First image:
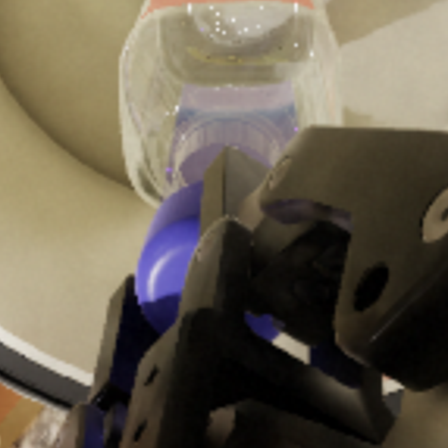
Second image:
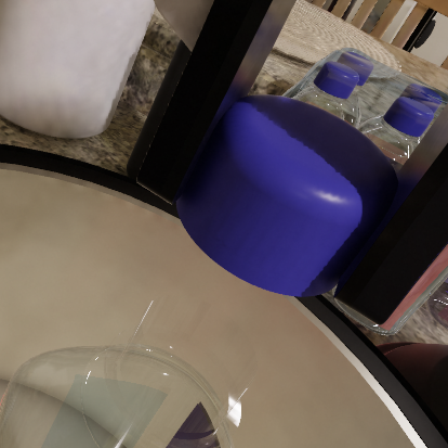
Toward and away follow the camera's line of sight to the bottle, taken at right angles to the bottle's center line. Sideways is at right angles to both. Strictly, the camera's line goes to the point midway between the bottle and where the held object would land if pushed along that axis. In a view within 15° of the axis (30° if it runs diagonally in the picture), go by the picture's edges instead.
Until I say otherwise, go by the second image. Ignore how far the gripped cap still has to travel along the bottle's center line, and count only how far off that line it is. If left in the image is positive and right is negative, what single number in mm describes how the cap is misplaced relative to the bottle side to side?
+2 mm
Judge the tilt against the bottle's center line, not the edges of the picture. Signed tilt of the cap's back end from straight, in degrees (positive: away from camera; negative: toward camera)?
-5°
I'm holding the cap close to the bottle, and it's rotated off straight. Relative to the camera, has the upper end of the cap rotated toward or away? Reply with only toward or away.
toward
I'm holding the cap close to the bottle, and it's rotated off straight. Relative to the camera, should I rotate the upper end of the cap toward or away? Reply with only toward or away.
away
